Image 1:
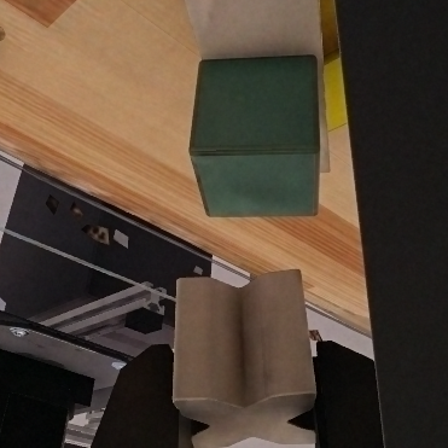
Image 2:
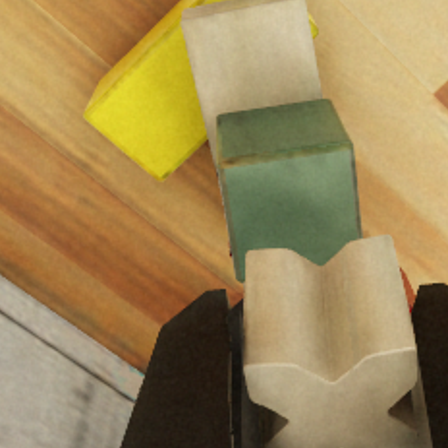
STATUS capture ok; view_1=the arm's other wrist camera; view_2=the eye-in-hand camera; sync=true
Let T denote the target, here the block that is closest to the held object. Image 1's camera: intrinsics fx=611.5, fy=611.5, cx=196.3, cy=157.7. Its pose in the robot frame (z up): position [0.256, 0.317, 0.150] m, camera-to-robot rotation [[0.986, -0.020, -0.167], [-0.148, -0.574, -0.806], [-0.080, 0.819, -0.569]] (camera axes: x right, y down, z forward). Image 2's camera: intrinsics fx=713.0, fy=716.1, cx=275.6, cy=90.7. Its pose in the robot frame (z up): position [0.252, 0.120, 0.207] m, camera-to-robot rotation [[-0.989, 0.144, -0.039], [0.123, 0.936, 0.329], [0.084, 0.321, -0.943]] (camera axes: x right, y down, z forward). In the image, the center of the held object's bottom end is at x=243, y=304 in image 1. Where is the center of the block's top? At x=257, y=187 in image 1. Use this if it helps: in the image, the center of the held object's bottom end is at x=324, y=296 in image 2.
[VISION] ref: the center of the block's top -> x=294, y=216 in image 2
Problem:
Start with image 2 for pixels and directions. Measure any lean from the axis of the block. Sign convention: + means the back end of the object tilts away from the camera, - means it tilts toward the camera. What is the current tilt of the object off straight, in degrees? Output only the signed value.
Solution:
+8

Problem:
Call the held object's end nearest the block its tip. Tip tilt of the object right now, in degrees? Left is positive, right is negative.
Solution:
-6°

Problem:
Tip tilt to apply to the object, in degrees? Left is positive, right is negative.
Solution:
+6°

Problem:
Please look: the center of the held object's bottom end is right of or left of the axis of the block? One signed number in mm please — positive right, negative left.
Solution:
2

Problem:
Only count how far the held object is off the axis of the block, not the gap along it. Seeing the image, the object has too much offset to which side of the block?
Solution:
The right

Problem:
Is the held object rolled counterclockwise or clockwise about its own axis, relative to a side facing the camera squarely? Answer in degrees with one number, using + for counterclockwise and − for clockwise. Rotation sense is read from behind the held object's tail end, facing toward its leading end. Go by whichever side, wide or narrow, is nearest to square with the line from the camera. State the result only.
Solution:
1
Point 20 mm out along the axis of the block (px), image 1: x=255, y=265
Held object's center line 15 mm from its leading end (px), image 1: x=246, y=374
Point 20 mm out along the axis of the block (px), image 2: x=305, y=268
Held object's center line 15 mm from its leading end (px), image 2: x=331, y=365
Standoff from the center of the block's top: 29 mm
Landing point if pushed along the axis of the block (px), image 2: x=304, y=215
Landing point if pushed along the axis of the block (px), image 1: x=247, y=187

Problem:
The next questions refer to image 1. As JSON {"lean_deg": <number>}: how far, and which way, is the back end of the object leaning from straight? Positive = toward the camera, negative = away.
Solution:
{"lean_deg": 9}
